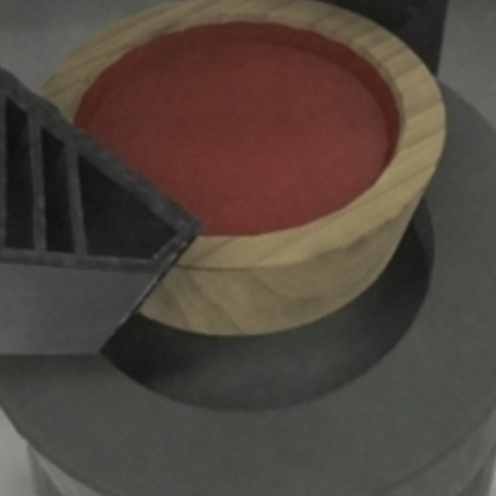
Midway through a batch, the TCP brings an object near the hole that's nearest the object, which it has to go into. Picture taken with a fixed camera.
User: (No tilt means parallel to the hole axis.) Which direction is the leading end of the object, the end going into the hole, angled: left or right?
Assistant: left
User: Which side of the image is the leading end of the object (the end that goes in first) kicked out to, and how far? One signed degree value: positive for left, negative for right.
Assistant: 4°
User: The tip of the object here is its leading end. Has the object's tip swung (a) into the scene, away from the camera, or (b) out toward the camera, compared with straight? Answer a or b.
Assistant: b
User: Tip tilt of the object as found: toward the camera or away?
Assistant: As found, the tip is tilted 9° toward the camera.
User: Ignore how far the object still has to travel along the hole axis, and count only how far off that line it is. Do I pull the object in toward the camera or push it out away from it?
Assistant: Push it out away from the camera, 0.8 mm.
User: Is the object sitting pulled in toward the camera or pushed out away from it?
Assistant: Pulled in toward the camera, 0.8 mm.
